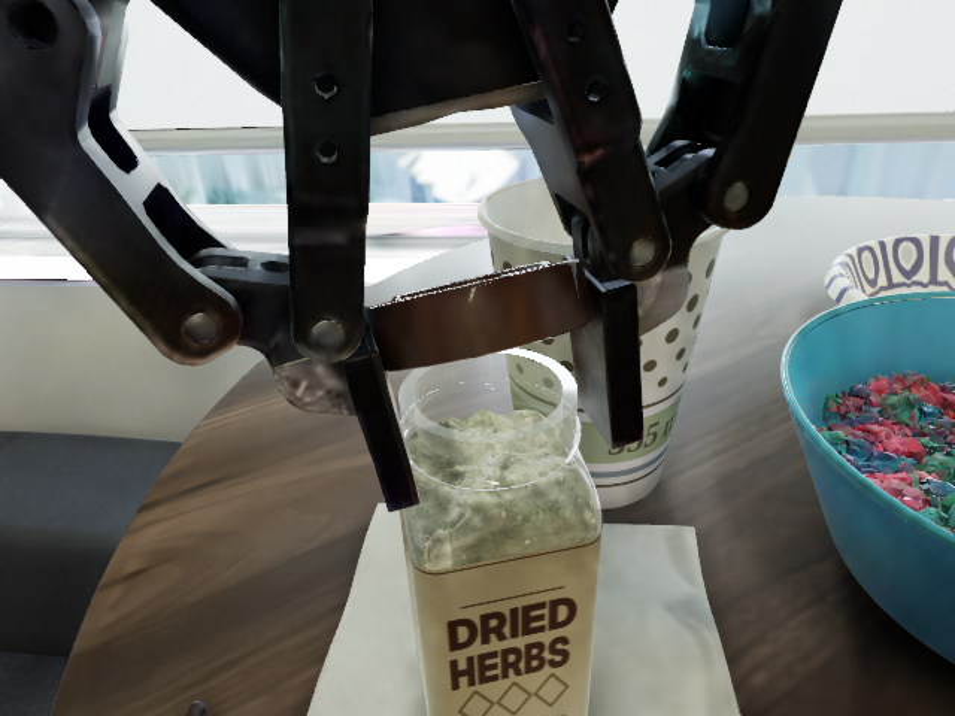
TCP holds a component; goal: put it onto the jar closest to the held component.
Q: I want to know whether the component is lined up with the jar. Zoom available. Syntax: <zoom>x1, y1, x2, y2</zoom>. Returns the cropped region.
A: <zoom>310, 180, 640, 510</zoom>
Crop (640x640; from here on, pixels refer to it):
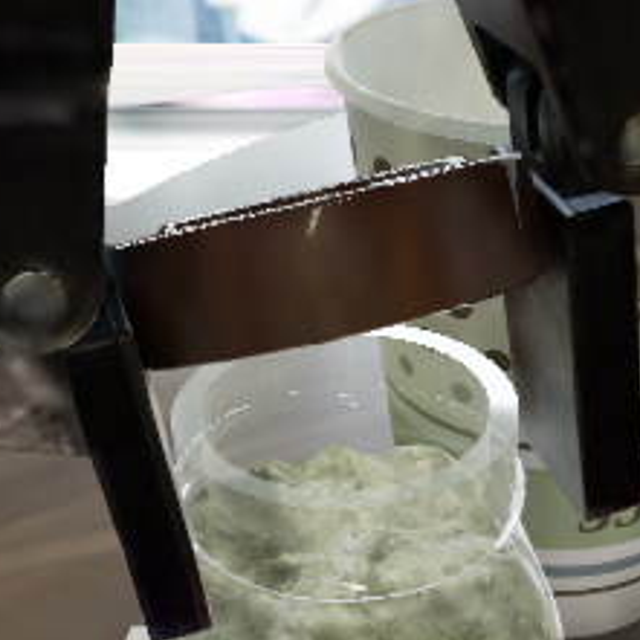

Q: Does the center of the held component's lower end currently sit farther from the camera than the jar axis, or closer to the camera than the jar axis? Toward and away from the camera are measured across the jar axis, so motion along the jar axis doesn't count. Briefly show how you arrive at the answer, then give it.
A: Bottom at [339, 314], jar at [344, 405]
Gap along the axis ≈ 12.0 mm
Pushed straight on, it lands at [343, 410]
Its miss has a component of 5.7 px closer to the camera
Scale that way ≈ 4.91 px/mm
Offset = 5.7 / 4.91 = 1.2 mm
Answer: Closer

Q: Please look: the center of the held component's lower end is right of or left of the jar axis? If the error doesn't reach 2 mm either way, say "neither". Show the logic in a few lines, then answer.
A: Bottom at [339, 314], jar at [344, 405]
Gap along the axis ≈ 12.0 mm
Pushed straight on, it lands at [343, 410]
Its miss has a component of 1.6 px left
Scale that way ≈ 9.15 px/mm
Offset = 1.6 / 9.15 = 0.2 mm
Answer: neither

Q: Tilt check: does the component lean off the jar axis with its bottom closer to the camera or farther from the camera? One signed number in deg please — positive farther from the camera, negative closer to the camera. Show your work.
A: If it were straight, the component would be seen about 62° from end-on
It's seen about 84° from end-on
Its rear end leans 84 - 62 = 22° farther from the camera, so its bottom points closer to the camera
Answer: -22

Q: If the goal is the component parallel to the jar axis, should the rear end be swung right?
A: Yes
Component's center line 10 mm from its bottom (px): [317, 220]
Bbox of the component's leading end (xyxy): [128, 263, 552, 371]
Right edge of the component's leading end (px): [550, 265]
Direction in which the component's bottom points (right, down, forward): [0.23, 0.97, 0.12]
